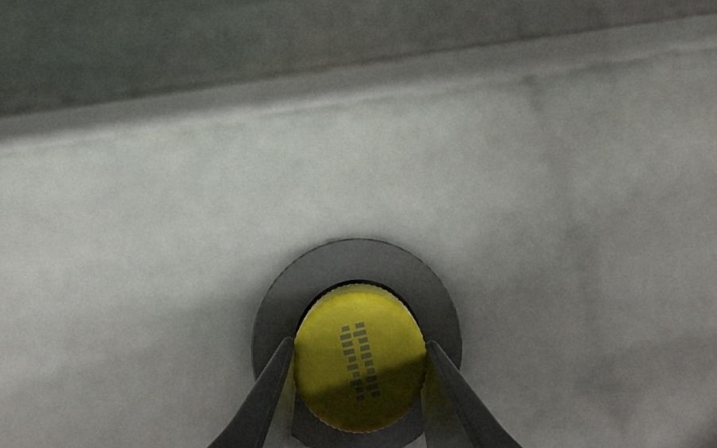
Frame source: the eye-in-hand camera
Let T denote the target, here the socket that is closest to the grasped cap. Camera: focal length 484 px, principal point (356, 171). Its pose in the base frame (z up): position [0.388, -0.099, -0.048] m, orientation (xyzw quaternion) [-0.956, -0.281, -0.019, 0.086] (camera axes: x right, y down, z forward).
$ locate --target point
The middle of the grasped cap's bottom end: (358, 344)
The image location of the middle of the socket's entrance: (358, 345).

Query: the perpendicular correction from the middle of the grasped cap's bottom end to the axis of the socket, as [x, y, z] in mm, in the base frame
[0.4, -0.4, 0.0]
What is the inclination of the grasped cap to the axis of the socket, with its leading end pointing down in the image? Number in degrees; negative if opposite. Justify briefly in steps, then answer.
Leading end at (358, 344)
10 mm back along its center line: (359, 352)
If it were straight, that would be at (362, 352)
The difference has a component of 0.4 px down in the image
At about 4.27 px/mm, that's 0.4 / 4.27 = 0.1 mm
Its back end leans asin(0.1 / 10) = 1° that way, so its leading end points up in the image
Final answer: -1
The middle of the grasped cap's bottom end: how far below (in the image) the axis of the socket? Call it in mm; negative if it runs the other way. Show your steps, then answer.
Leading end at (358, 344), socket at (358, 345)
Gap along the axis ≈ 1.5 mm
Pushed straight in, it lands at (358, 343)
Its miss has a component of 2.2 px up in the image
Scale that way ≈ 3.89 px/mm
Offset = 2.2 / 3.89 = 0.6 mm
Final answer: -0.6
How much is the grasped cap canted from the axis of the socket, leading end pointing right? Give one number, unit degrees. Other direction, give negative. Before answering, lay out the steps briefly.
Leading end at (358, 344)
10 mm back along its center line: (359, 352)
If it were straight, that would be at (362, 352)
The difference has a component of 3.4 px left
At about 4.06 px/mm, that's 3.4 / 4.06 = 0.8 mm
Its back end leans asin(0.8 / 10) = 5° that way, so its leading end points right
Final answer: 5
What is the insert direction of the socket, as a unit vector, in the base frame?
[0.00, 0.00, -1.00]
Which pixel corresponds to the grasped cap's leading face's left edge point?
(298, 344)
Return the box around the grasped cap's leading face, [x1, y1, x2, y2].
[299, 283, 418, 407]
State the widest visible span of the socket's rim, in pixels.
135
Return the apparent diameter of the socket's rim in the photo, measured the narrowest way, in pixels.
128
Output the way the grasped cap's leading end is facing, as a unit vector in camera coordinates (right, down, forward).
[0.00, 0.14, 0.99]
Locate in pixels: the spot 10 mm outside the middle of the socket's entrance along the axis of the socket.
(362, 353)
